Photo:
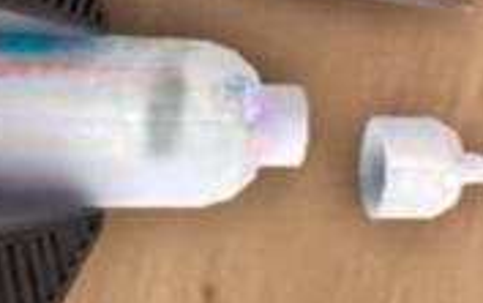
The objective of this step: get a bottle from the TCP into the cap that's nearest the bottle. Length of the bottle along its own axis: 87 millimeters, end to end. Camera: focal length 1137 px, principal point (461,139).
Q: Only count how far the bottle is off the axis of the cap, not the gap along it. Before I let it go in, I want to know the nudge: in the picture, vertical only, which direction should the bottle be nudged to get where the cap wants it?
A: Down

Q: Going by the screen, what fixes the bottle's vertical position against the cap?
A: Bring it lower

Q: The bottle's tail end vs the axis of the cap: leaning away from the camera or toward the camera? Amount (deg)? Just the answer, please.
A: 0°
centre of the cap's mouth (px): (373,166)
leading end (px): (298,126)
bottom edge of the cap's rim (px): (372,210)
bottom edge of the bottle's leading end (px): (297,166)
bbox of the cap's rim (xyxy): [361, 124, 386, 209]
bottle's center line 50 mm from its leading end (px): (20,119)
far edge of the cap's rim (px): (361,166)
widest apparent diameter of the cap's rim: 86 px
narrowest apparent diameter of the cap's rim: 25 px
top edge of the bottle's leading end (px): (299,86)
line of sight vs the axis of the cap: 73°
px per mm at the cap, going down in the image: 5.1
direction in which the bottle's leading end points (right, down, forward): [0.93, 0.02, 0.37]
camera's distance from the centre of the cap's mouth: 22.4 cm
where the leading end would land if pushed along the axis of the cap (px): (371,128)
